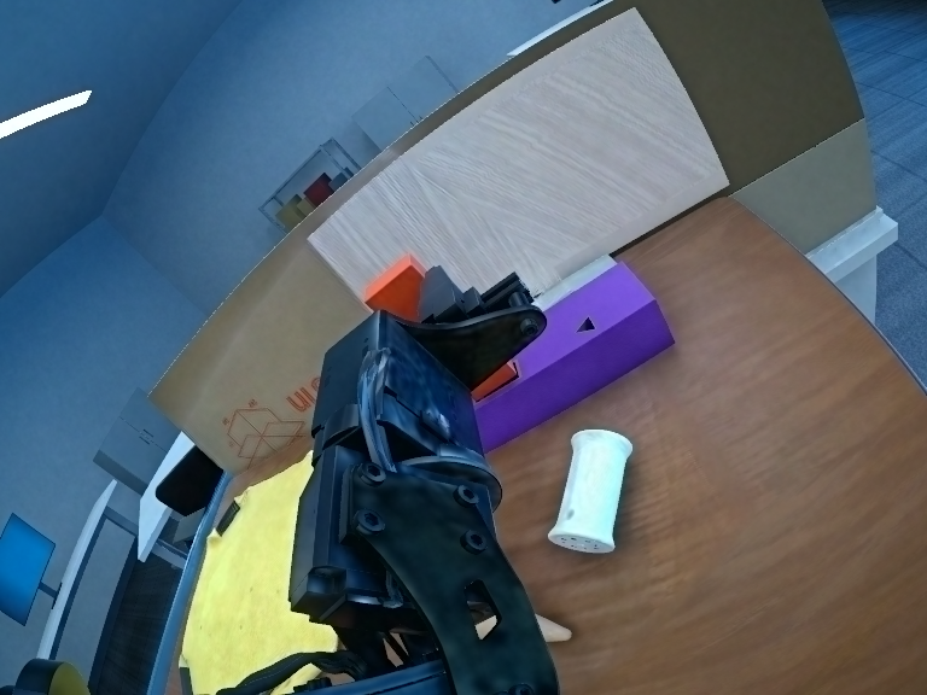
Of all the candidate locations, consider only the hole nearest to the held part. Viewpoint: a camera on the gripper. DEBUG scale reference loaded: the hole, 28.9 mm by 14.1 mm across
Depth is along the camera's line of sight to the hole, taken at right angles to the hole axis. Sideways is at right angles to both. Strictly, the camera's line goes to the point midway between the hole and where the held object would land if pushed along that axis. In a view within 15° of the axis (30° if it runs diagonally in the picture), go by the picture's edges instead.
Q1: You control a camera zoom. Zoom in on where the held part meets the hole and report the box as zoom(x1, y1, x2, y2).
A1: zoom(380, 230, 590, 440)
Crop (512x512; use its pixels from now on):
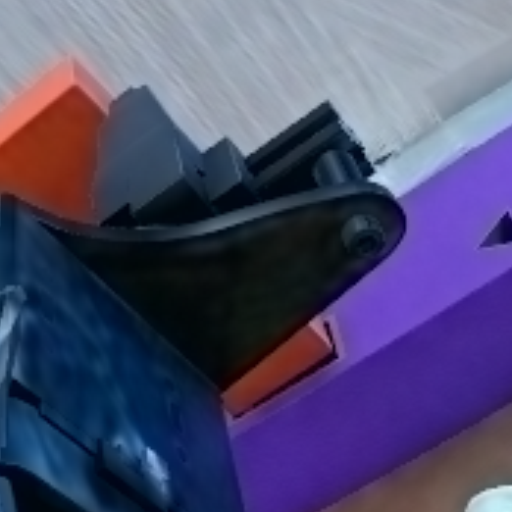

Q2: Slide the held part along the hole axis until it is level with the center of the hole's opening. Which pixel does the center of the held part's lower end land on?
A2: [281, 370]

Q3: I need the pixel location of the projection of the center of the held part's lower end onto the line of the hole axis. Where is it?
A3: [276, 365]

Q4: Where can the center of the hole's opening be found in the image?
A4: [281, 370]

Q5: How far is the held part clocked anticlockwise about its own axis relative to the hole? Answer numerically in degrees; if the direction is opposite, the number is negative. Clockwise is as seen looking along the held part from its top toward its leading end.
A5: +3

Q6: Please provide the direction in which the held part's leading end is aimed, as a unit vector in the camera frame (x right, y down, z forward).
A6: [0.59, 0.58, 0.56]

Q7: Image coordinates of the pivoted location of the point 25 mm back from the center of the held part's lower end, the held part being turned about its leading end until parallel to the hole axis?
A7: [212, 299]

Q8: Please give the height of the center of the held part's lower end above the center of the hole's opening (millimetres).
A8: 2 mm

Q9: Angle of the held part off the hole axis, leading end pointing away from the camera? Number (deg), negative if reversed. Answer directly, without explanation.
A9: +4

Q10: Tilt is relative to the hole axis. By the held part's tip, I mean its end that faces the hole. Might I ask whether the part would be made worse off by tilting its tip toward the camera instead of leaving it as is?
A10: No

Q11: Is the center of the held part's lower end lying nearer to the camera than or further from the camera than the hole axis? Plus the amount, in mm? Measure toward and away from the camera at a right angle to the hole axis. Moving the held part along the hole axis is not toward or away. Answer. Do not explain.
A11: 0 mm

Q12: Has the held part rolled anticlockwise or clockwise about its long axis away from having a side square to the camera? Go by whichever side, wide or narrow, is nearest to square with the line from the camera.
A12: clockwise
